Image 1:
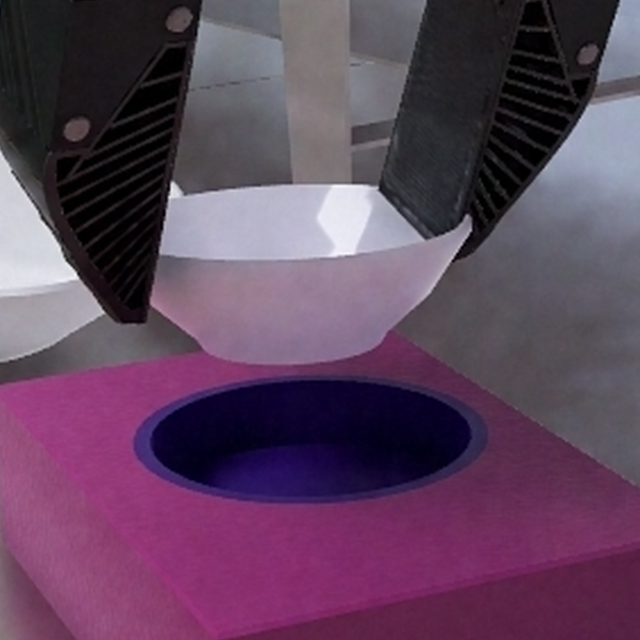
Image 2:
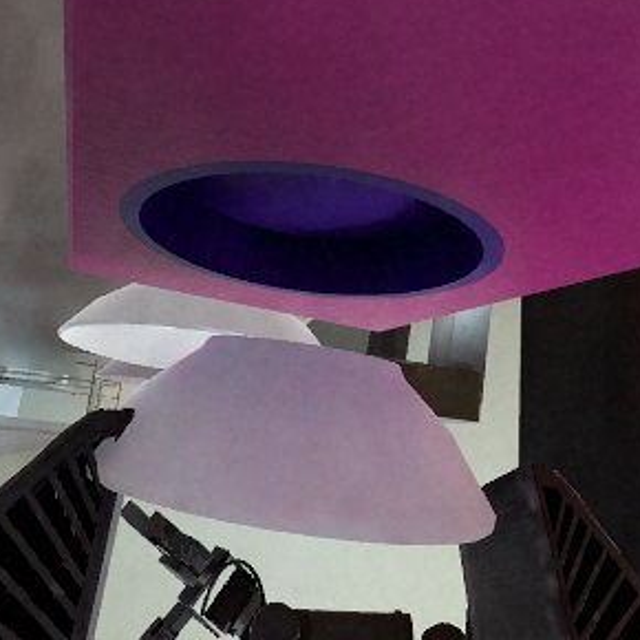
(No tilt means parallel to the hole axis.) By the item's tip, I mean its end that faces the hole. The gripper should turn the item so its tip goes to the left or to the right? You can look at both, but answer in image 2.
So the tip goes to the left.
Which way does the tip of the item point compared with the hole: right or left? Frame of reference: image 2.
Right
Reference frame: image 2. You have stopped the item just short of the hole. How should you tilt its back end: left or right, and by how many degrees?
Right, 2°
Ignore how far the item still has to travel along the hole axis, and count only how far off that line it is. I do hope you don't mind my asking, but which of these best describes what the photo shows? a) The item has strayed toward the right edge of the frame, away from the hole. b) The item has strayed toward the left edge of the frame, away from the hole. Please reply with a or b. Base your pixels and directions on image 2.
a
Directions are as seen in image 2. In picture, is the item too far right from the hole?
Yes
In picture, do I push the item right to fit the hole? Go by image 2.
No
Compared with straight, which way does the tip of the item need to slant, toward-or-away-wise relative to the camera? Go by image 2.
Away from the camera
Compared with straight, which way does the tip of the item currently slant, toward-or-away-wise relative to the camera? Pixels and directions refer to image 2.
Toward the camera
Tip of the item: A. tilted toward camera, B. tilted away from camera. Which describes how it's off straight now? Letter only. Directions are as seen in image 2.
A
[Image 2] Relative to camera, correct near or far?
Near
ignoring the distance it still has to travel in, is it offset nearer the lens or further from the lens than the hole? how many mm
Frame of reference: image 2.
further from the lens, 3.0 mm
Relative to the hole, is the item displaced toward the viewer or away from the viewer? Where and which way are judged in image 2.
Away from the viewer
